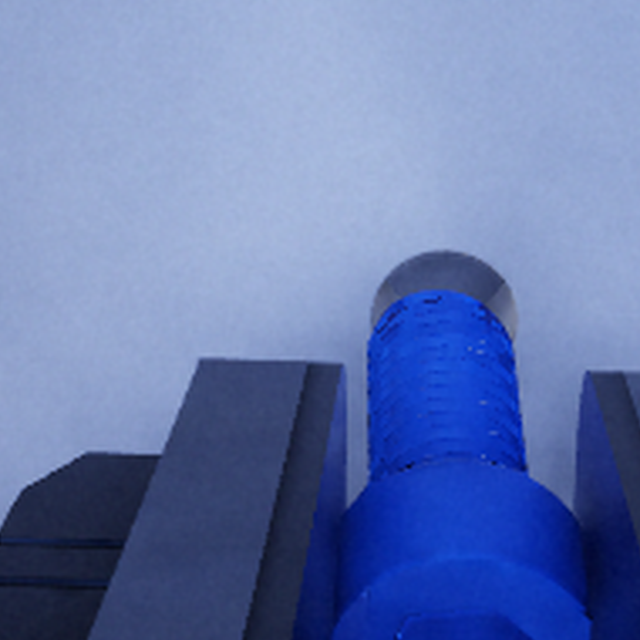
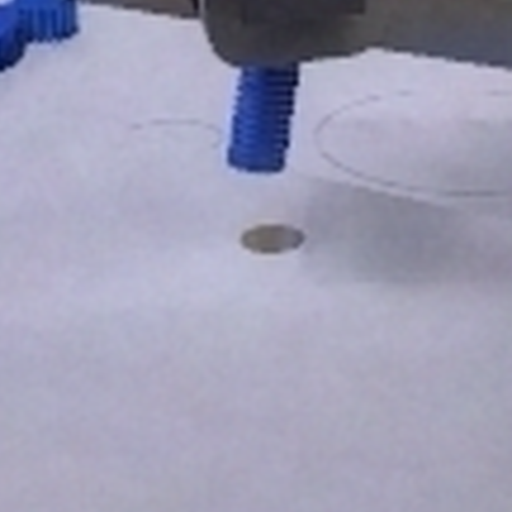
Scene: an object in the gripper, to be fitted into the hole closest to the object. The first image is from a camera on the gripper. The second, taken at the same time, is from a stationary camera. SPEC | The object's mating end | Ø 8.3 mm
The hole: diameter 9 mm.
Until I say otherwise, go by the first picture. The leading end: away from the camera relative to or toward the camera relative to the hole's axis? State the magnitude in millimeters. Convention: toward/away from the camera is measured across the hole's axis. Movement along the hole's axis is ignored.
2.1 mm toward
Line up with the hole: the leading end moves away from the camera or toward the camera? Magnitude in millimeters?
2.1 mm away
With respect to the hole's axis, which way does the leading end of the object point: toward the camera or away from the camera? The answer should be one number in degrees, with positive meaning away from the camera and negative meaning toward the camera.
-11
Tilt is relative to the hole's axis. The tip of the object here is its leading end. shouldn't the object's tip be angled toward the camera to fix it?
no
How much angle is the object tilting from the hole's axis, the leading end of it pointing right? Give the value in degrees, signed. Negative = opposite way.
-3
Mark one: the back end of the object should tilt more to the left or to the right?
left
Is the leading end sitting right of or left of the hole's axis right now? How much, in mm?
0.2 mm left
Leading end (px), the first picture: [440, 351]
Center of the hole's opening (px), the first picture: [444, 321]
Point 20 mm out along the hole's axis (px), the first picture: [442, 445]
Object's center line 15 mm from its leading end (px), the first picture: [452, 502]
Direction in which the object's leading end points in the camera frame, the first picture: [-0.09, -0.58, 0.81]
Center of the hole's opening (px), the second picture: [272, 237]
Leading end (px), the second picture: [255, 164]
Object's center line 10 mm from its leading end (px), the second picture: [266, 92]
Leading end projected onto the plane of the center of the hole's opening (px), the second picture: [257, 240]
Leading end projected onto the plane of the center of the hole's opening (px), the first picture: [441, 289]
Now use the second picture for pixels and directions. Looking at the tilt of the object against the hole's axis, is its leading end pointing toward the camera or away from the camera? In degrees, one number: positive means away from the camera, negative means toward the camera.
-5
